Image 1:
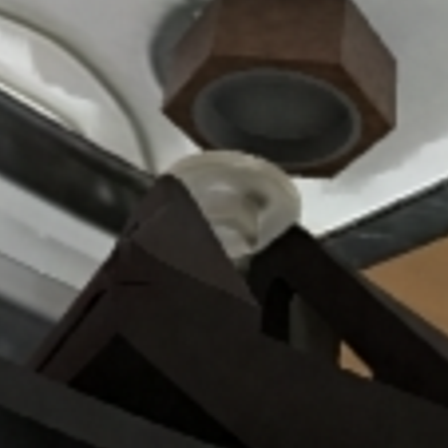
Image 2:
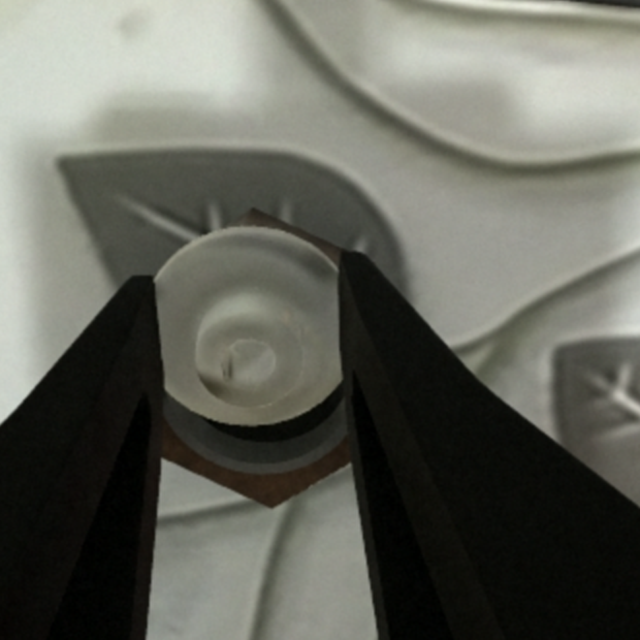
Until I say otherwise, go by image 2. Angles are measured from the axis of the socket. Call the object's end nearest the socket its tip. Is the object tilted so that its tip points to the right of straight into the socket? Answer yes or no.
no
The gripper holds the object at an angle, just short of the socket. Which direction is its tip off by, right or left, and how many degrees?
Left, 7 degrees
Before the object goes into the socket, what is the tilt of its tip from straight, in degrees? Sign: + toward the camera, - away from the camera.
+6°
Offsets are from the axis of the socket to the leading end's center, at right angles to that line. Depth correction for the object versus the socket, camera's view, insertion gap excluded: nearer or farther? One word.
farther
